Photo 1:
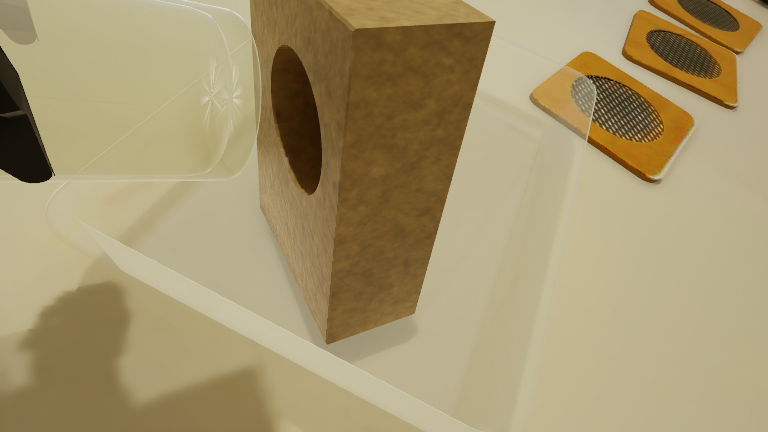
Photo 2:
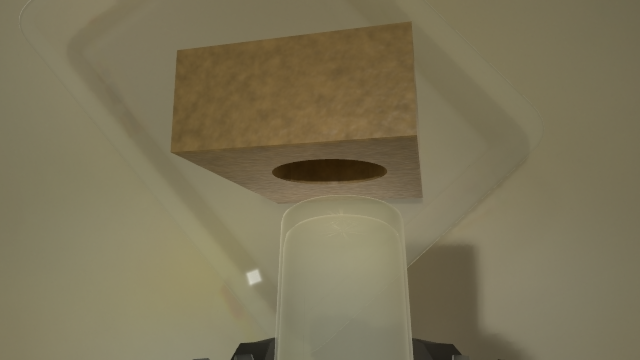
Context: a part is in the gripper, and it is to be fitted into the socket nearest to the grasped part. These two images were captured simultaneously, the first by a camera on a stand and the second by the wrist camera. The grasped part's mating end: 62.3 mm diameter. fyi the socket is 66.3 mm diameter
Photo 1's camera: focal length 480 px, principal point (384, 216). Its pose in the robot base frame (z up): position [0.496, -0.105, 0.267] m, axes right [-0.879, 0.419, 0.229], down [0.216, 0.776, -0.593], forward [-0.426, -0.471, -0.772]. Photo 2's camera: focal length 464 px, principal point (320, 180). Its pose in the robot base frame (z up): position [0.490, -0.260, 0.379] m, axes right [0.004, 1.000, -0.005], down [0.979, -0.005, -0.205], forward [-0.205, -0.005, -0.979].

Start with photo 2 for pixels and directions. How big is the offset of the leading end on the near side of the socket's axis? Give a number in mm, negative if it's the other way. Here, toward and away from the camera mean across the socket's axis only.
+22.8
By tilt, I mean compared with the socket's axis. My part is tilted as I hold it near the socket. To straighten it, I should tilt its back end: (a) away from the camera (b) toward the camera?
a
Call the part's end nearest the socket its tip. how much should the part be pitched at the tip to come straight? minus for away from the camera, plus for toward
+14°
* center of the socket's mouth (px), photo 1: (293, 122)
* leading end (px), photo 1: (233, 98)
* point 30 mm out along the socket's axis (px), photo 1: (225, 132)
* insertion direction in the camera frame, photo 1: [0.88, -0.22, 0.43]
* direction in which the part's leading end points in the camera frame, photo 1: [0.80, -0.05, 0.60]
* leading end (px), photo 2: (341, 216)
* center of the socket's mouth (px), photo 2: (329, 173)
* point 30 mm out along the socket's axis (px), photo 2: (329, 224)
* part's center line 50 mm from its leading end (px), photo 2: (342, 315)
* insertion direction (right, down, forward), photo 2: [0.00, -0.98, 0.21]
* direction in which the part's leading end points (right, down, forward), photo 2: [0.01, -0.90, 0.44]
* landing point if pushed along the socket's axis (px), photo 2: (341, 163)
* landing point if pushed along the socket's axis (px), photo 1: (303, 90)
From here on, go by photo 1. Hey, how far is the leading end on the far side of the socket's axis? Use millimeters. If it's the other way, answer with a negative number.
-20.1
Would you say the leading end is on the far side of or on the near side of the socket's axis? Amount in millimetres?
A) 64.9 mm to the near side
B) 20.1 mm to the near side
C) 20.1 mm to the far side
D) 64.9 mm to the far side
B
